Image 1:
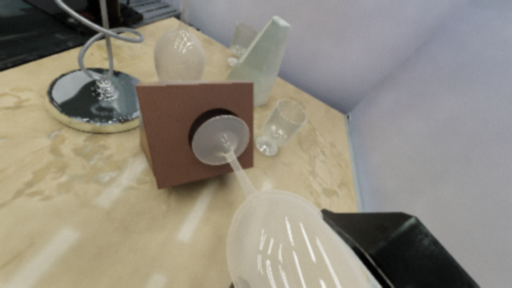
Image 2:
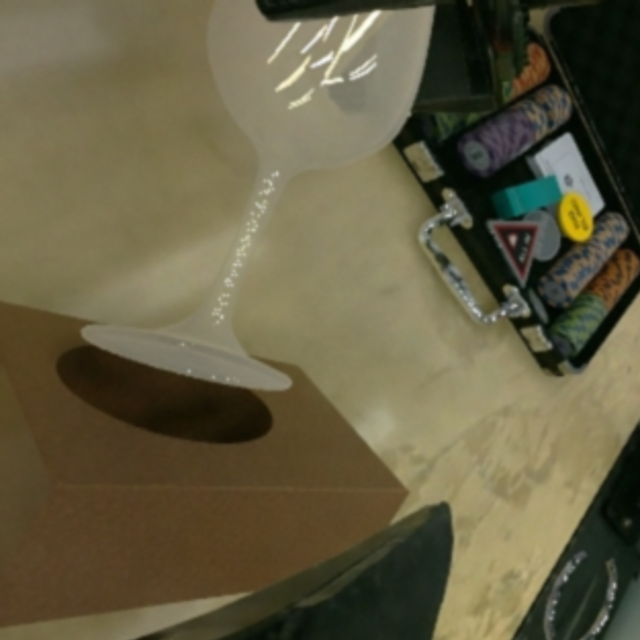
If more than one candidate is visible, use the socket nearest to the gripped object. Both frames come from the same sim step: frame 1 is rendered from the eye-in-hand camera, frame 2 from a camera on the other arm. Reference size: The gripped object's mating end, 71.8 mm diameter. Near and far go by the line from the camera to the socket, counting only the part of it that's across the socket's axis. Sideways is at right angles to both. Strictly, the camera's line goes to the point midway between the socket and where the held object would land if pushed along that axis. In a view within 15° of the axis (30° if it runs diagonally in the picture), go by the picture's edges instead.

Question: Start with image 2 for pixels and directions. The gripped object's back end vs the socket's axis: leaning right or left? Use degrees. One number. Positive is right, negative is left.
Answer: -7
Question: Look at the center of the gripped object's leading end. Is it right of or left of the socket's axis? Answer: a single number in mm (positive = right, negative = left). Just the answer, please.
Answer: 0.0
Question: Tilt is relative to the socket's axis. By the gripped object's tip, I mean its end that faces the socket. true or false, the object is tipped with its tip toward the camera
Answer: true
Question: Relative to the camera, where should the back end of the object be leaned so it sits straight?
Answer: Toward the camera
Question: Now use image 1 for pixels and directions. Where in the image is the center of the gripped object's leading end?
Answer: [222, 140]
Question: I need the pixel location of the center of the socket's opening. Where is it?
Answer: [218, 137]
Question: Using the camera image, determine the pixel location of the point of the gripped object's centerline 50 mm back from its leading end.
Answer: [236, 166]
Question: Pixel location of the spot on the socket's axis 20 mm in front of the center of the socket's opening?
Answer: [223, 142]
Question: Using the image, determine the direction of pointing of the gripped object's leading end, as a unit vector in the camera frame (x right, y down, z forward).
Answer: [-0.43, -0.56, 0.71]
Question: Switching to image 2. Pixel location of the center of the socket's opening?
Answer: [176, 392]
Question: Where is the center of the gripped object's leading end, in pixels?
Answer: [194, 363]
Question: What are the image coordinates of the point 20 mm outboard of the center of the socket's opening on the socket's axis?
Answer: [200, 353]
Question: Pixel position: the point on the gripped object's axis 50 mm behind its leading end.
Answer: [240, 254]
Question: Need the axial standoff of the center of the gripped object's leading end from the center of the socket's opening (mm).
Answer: 15.2 mm
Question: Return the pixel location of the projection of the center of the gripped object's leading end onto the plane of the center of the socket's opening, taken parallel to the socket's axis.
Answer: [176, 392]
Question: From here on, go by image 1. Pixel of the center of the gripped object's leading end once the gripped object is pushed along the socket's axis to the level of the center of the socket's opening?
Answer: [218, 137]
